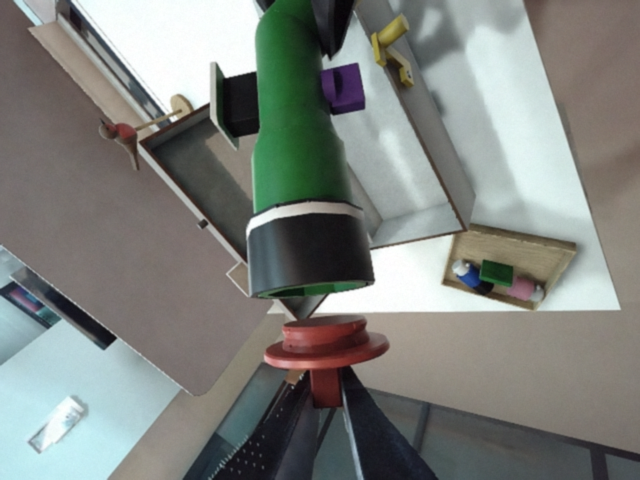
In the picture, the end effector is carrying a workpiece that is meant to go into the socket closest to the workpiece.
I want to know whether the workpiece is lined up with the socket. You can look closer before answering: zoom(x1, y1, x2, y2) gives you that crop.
zoom(240, 260, 410, 430)
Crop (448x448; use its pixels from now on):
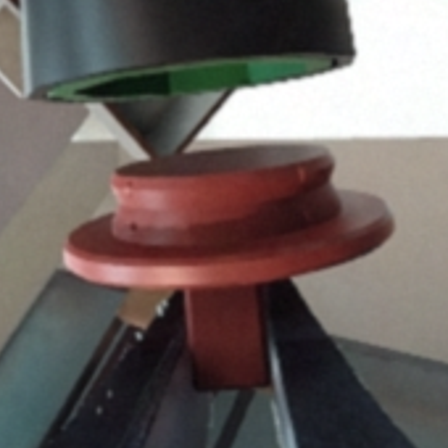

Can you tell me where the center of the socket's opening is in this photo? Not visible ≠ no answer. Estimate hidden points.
(193, 81)

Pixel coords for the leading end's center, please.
(222, 159)

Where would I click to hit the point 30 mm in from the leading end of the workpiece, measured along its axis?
(239, 335)

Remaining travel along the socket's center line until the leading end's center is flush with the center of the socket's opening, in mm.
14.4 mm

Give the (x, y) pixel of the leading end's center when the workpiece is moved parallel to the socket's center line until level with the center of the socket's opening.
(213, 79)

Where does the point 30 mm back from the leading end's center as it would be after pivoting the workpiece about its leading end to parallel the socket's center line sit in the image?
(242, 341)

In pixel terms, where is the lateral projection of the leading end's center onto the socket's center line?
(201, 161)

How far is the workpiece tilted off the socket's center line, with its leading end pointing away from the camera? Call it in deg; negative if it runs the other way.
-6.0

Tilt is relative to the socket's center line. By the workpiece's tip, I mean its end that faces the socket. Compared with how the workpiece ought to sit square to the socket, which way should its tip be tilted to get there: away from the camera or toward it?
Away from the camera

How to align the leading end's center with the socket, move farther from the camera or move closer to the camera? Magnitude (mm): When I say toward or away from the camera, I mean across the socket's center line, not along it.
Can't tell exactly from this view: probably between 9.0 mm closer and 12.0 mm farther. A closer look or another angle would help.

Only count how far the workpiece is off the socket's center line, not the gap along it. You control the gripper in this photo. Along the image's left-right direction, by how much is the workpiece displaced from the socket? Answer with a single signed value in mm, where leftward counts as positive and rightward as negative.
-3.7 mm

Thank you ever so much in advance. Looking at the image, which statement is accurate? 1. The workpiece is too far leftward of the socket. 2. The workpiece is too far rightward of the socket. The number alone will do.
2

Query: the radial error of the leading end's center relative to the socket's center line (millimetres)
3.7 mm

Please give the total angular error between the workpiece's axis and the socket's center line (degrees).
6.1°
